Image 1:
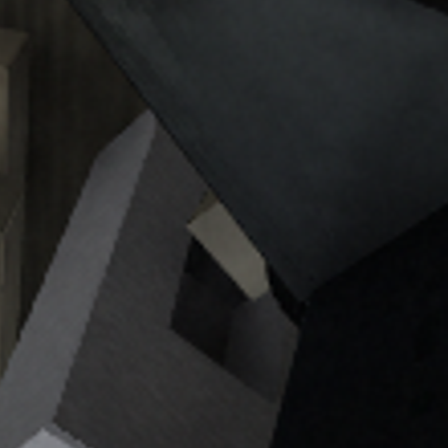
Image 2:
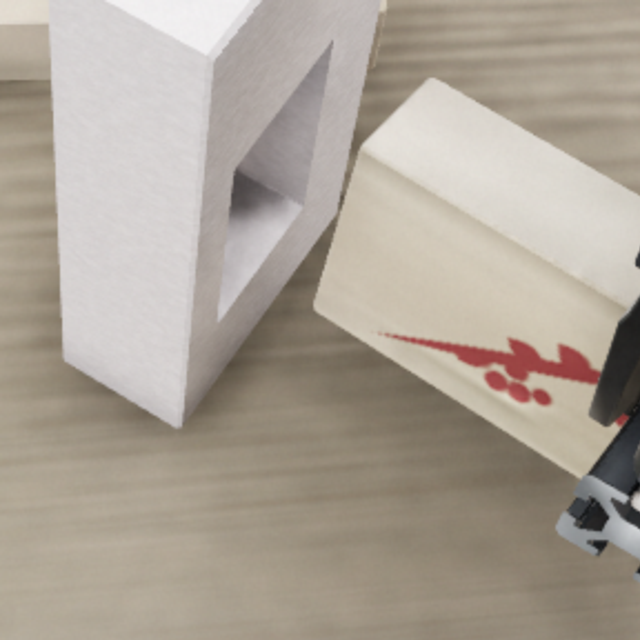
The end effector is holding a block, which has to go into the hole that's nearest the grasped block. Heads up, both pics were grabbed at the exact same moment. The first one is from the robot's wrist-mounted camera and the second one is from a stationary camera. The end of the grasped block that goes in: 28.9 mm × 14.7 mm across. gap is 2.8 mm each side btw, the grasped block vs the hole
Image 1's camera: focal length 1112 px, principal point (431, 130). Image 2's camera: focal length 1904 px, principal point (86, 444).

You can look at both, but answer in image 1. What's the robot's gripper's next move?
Tilt the block's back end 4° toward the top of the picture, pivoting on its leading end. Turn it 11° anticlockwise, as seen from its back end. Shift the block 7.9 mm toward the bottom of the picture. Then push it straight in.
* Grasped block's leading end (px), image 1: (244, 219)
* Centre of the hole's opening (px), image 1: (237, 292)
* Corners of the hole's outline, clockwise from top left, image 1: (203, 191), (291, 263), (275, 406), (168, 328)
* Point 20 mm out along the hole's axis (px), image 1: (329, 218)
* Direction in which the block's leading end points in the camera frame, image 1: [-0.79, 0.54, 0.31]
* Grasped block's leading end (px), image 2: (367, 196)
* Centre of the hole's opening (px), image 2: (271, 189)
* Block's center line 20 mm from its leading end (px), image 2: (514, 285)
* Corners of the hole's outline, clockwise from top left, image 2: (334, 37), (303, 206), (216, 325), (234, 170)
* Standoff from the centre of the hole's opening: 8.9 mm
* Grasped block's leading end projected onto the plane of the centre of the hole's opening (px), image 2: (302, 160)
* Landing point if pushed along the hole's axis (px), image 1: (204, 252)

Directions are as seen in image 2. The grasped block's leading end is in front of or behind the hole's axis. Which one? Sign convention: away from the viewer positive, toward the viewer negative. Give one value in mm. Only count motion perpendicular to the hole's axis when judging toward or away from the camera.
6.4

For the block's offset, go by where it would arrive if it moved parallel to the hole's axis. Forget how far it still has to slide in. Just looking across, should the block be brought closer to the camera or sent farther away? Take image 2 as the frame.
closer
